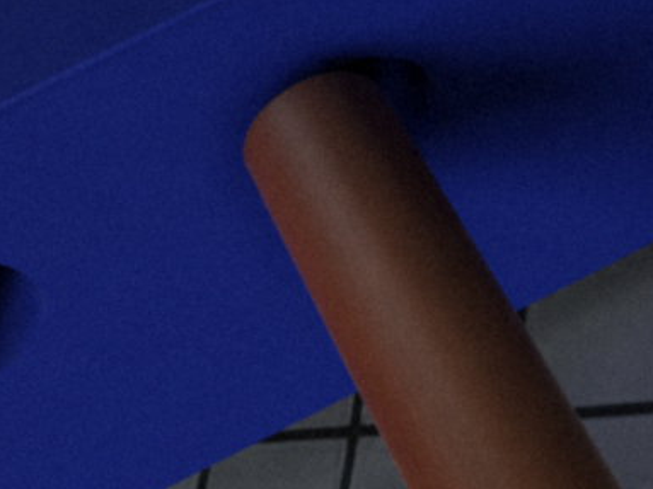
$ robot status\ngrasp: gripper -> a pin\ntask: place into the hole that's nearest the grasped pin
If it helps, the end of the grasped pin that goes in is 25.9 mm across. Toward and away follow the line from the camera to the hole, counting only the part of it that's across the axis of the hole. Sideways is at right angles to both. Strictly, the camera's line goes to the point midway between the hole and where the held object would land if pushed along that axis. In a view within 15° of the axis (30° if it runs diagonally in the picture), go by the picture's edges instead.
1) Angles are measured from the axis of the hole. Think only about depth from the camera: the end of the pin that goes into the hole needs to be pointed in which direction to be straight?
Away from the camera
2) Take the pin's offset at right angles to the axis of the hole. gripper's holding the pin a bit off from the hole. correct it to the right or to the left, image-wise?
to the right
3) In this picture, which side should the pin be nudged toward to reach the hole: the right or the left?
It should be nudged toward the right.
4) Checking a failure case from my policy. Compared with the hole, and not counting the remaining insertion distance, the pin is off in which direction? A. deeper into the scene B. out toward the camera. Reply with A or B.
B
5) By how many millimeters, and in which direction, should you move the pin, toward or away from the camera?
8 mm away from the camera
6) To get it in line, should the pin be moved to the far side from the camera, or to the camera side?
To the far side from the camera, 8 mm.
